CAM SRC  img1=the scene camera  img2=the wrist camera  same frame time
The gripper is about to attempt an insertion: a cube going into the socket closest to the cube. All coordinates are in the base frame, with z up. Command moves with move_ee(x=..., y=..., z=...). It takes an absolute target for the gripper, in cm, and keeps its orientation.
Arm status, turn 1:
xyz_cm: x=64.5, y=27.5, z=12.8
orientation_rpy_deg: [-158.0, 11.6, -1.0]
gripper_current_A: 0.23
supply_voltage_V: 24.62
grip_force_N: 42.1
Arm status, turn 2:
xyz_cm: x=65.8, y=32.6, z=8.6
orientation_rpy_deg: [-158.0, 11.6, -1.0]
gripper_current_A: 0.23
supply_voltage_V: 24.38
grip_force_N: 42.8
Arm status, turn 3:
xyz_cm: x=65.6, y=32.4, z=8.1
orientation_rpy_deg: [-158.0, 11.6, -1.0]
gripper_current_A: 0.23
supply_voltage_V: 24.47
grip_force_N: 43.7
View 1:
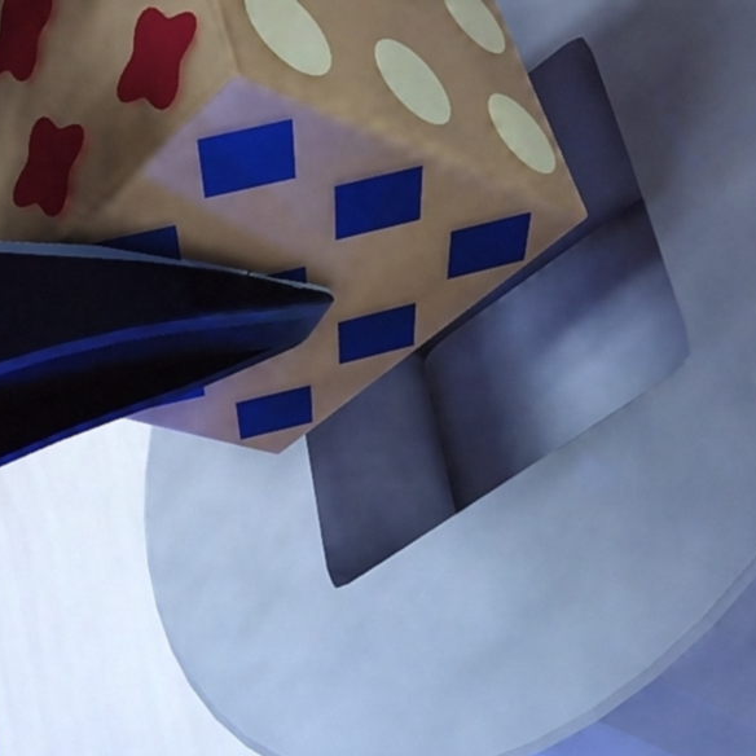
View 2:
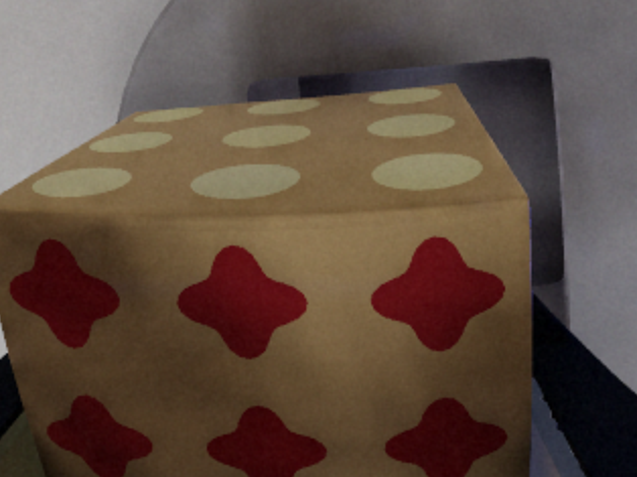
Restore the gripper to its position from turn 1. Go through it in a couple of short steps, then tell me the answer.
Now at x=65.6, y=32.4, z=8.1
Move by x=-1.1, y=-4.9, z=4.7
x: 65.6 - 1.1 = 64.5
y: 32.4 - 4.9 = 27.5
z: 8.1 + 4.7 = 12.8
So: move_ee(x=64.5, y=27.5, z=12.8)
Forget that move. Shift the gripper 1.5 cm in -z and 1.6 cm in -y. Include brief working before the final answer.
Now at x=65.6, y=32.4, z=8.1
Move by x=0.0, y=-1.6, z=-1.5
x: 65.6 + 0.0 = 65.6
y: 32.4 - 1.6 = 30.8
z: 8.1 - 1.5 = 6.6
So: move_ee(x=65.6, y=30.8, z=6.6)
